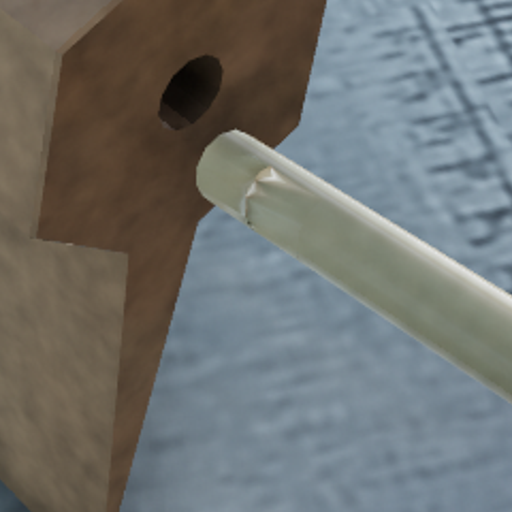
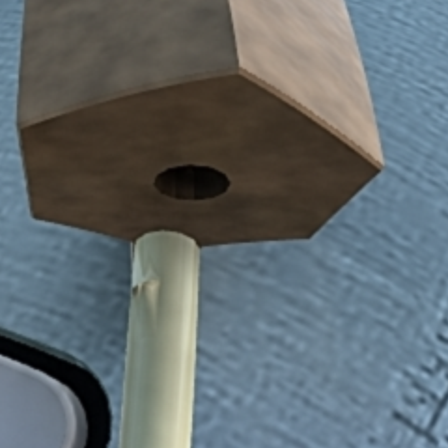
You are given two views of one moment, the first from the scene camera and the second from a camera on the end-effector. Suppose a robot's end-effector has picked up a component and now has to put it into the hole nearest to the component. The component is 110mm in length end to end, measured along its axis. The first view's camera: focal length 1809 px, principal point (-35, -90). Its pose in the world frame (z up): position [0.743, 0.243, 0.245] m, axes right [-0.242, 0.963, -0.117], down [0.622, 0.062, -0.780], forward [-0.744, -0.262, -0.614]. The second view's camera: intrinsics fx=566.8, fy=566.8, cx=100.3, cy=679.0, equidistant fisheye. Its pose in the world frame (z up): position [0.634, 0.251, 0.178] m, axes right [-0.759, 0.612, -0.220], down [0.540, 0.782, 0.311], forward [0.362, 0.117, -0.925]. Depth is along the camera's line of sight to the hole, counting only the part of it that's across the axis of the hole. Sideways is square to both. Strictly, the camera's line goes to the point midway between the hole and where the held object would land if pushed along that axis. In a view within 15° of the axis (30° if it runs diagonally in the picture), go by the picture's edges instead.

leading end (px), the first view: (225, 165)
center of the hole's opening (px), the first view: (191, 92)
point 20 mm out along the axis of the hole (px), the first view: (335, 199)
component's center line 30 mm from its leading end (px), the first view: (452, 311)
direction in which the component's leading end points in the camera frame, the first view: [-0.54, -0.31, 0.79]
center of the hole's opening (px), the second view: (192, 183)
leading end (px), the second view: (166, 248)
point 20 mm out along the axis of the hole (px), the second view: (197, 330)
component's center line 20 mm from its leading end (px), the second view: (157, 396)
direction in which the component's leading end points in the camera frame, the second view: [0.08, -0.99, -0.15]
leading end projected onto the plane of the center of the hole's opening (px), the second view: (164, 190)
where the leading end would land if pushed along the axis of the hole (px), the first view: (167, 120)
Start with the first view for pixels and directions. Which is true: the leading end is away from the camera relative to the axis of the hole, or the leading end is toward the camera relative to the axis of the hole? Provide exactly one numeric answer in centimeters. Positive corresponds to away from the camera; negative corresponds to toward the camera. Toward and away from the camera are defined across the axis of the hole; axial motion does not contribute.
-0.05
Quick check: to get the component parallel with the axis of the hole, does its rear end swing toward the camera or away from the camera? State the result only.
away
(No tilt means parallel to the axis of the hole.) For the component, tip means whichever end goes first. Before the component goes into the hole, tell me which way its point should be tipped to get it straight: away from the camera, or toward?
Toward
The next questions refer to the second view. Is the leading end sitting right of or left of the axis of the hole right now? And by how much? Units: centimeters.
left, 0.33 cm
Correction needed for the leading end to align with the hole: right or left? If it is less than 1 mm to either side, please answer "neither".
right
